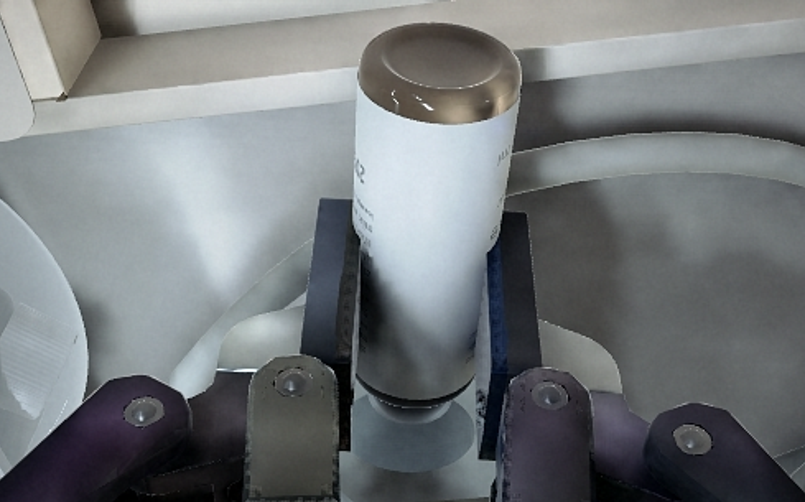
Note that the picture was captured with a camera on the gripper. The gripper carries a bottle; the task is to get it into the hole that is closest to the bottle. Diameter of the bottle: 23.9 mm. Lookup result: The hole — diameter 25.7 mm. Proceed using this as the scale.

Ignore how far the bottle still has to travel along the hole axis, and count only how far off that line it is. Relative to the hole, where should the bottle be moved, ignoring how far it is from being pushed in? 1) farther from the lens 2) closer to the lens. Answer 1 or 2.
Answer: 2
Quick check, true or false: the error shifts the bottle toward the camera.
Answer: False
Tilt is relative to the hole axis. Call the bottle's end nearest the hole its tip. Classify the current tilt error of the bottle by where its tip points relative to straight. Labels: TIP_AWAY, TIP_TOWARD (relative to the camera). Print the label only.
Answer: TIP_AWAY
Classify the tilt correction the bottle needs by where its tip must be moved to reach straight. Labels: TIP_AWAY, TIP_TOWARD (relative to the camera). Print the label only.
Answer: TIP_TOWARD
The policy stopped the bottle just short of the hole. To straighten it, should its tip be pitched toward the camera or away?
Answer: Its tip should be pitched toward the camera.
